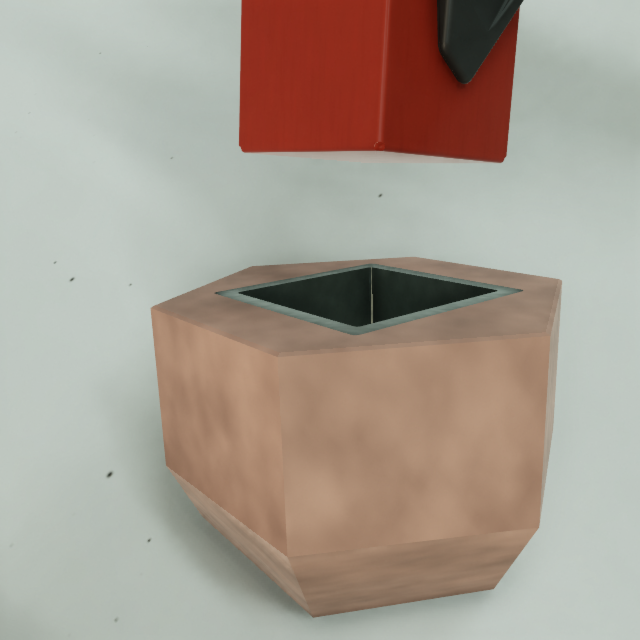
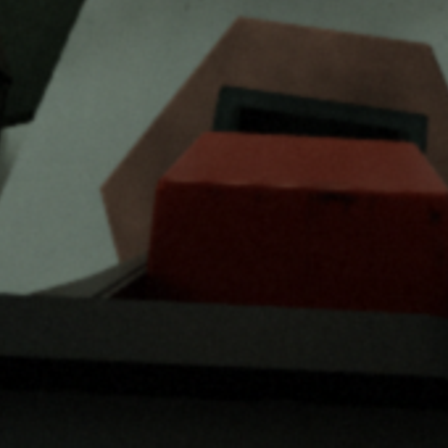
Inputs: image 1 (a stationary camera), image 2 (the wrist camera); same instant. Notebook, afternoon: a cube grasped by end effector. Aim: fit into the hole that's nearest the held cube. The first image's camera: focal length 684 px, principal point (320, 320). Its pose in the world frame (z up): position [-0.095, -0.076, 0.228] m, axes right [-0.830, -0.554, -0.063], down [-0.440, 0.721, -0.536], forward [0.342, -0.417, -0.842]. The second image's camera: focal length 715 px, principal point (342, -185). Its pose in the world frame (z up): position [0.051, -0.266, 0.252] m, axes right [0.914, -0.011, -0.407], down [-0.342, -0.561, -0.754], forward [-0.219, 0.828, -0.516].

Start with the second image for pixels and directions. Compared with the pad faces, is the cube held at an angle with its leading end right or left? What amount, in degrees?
0 degrees
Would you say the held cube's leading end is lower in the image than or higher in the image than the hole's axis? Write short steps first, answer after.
Leading end at (302, 258), hole at (308, 219)
Gap along the axis ≈ 35.5 mm
Pushed straight in, it lands at (304, 229)
Its miss has a component of 9.9 px down in the image
Scale that way ≈ 4.22 px/mm
Offset = 9.9 / 4.22 = 2.3 mm
Answer: lower
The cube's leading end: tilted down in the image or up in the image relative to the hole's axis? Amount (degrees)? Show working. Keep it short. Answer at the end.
Leading end at (302, 258)
20 mm back along its center line: (300, 292)
If it were straight, that would be at (300, 279)
The difference has a component of 12.2 px down in the image
At about 5.95 px/mm, that's 12.2 / 5.95 = 2.1 mm
Its tail end leans asin(2.1 / 20) = 6° that way, so its leading end points up in the image
Answer: up, 6 degrees
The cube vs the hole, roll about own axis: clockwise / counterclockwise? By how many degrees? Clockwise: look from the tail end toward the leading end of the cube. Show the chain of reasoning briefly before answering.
Across its leading end, its midline runs from (190, 252) to (413, 263)
Matched to the hole, that would run from (191, 241) to (412, 274)
So it's rolled about 5° counterclockwise
Answer: counterclockwise, 5 degrees
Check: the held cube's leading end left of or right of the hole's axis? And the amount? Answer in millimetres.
left, 1.0 mm
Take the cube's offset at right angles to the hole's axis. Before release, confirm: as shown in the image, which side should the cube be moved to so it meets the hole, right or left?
Right
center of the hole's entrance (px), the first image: (365, 291)
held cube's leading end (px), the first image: (371, 158)
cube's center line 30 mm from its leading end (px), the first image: (378, 36)
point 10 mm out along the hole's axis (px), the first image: (364, 255)
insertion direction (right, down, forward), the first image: [0.03, 0.97, 0.26]
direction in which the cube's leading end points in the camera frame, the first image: [-0.04, 0.98, 0.19]
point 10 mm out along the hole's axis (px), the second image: (307, 226)
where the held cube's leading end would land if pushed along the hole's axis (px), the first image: (373, 290)
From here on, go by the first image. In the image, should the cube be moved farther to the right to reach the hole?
No
